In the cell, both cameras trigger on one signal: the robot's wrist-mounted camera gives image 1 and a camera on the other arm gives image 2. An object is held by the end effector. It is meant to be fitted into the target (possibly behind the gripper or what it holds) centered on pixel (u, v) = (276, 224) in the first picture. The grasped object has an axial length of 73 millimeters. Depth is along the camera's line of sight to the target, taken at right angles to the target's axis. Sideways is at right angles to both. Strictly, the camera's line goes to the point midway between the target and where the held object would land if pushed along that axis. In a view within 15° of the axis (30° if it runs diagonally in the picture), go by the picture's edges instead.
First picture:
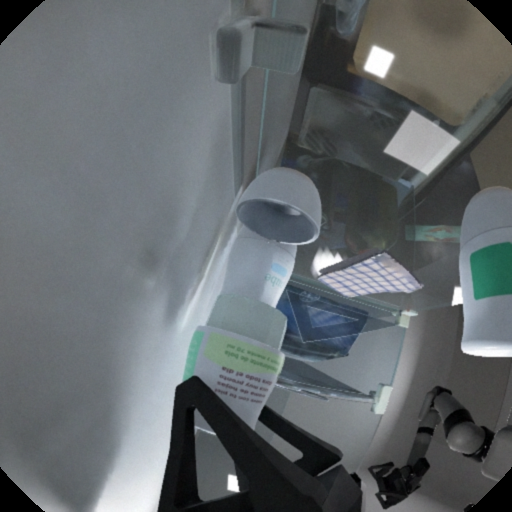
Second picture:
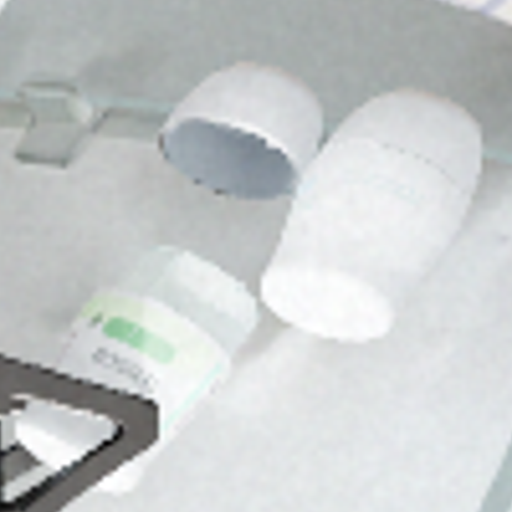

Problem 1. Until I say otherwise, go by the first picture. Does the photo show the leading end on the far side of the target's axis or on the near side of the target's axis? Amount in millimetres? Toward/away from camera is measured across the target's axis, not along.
Far side, 16 mm
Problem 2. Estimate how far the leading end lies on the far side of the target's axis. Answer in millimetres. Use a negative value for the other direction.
16
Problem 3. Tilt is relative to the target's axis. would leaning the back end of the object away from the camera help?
yes
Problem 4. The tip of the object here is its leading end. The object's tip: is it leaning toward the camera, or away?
away
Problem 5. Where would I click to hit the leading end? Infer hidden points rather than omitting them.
[251, 310]
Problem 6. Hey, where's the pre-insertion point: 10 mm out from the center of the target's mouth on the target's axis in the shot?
[271, 238]
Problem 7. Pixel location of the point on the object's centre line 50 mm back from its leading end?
[224, 388]
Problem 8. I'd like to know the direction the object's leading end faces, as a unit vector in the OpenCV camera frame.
[0.30, -0.82, 0.50]
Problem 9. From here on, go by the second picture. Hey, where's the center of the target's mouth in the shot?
[229, 159]
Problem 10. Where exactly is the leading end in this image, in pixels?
[202, 284]
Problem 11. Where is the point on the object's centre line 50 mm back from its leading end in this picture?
[110, 403]
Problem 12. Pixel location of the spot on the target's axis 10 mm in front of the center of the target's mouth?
[216, 182]
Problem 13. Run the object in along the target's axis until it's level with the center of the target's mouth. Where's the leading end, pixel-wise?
[270, 162]
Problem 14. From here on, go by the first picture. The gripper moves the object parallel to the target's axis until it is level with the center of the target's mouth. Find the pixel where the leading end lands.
[276, 235]
